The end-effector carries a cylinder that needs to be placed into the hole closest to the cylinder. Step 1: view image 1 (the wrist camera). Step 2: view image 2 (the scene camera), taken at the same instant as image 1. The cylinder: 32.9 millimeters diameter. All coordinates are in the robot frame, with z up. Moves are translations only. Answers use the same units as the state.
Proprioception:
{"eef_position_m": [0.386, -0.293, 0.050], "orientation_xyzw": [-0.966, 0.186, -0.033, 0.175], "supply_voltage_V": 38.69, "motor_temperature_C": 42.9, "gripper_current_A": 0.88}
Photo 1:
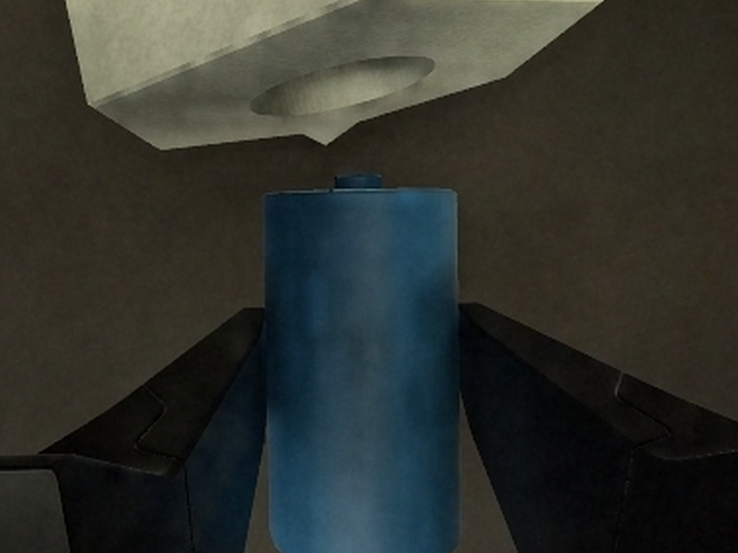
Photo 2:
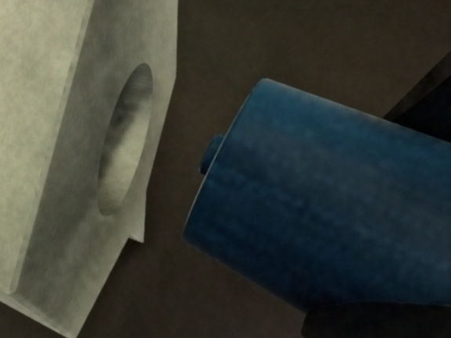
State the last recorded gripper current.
0.88 A
